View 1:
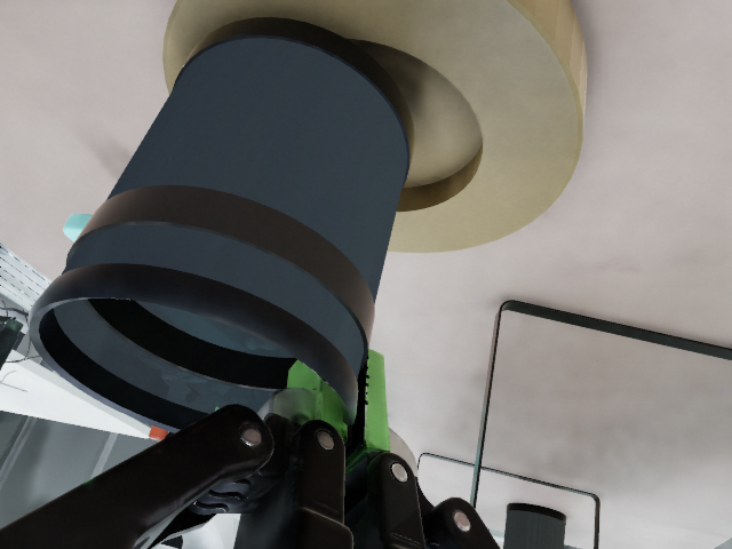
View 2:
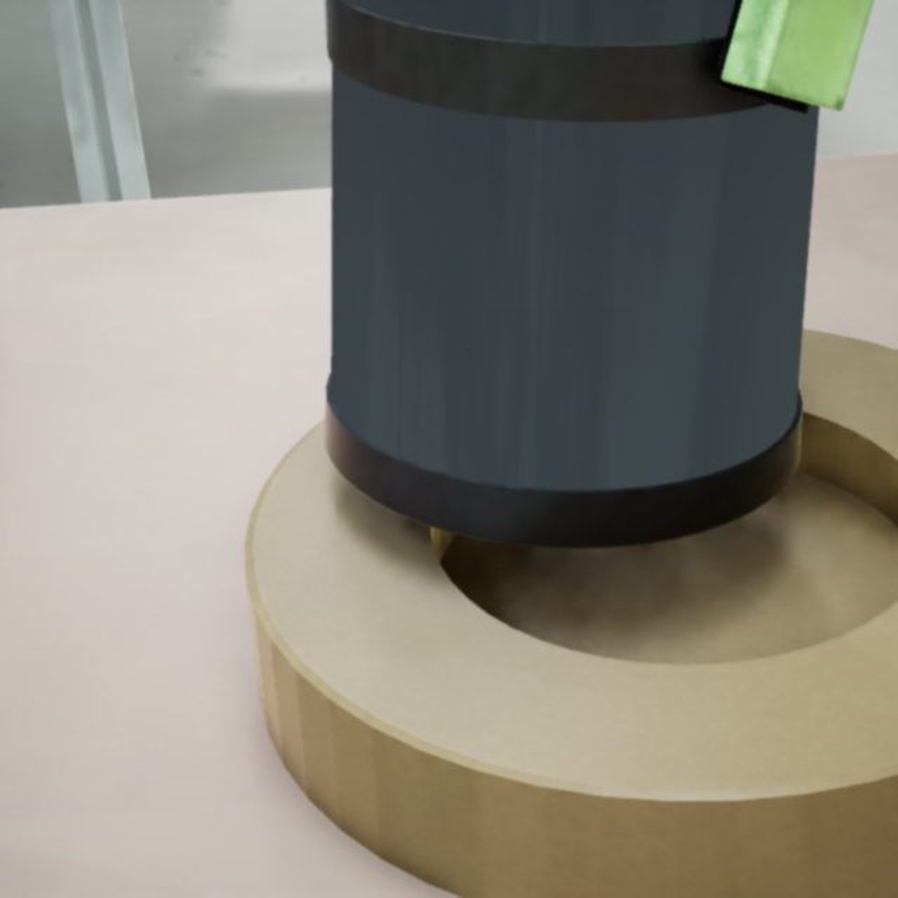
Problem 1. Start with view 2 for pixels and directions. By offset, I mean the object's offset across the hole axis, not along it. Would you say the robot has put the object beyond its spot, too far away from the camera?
Yes

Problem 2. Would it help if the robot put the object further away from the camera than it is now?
No

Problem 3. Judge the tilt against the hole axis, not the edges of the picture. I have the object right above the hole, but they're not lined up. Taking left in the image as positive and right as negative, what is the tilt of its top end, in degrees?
-3°

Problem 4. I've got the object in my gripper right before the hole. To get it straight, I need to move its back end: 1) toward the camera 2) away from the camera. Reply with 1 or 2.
1

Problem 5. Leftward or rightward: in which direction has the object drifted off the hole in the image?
Leftward

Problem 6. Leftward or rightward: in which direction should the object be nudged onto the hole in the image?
Rightward

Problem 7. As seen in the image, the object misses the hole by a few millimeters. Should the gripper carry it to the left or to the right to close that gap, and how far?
To the right, 20 mm
